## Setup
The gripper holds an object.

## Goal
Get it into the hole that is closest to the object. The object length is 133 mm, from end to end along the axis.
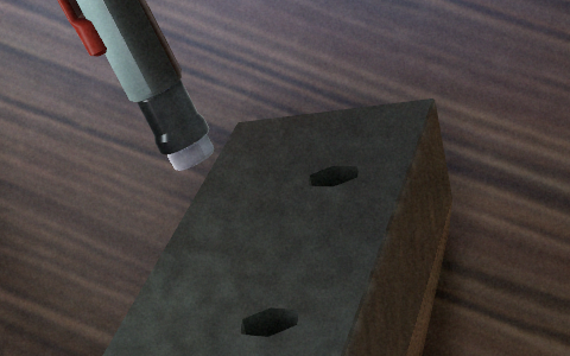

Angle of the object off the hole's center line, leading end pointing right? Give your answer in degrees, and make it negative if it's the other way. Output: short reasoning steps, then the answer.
Leading end at (195, 161)
20 mm back along its center line: (129, 35)
If it were straight, that would be at (163, 27)
The difference has a component of 35.5 px left
At about 7.23 px/mm, that's 35.5 / 7.23 = 4.9 mm
Its rear end leans asin(4.9 / 20) = 14° that way, so its leading end points right
Final answer: 14
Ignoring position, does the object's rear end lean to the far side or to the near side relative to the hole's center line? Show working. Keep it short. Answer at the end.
If it were straight, the object would be seen about 70° from end-on
It's seen about 78° from end-on
Its rear end leans 78 - 70 = 8° to the far side, so its leading end points to the near side
Final answer: Far side
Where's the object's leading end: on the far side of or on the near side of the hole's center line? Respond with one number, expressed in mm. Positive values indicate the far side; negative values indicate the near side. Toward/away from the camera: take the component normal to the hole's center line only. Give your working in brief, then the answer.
Leading end at (195, 161), hole at (269, 322)
Gap along the axis ≈ 26.2 mm
Pushed straight in, it lands at (234, 323)
Its miss has a component of 6.7 px to the far side
Scale that way ≈ 2.88 px/mm
Offset = 6.7 / 2.88 = 2.3 mm
Final answer: 2.3
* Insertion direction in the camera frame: [0.21, 0.88, 0.43]
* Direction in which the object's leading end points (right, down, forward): [0.45, 0.84, 0.29]
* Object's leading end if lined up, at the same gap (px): (232, 158)
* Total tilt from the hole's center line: 16°
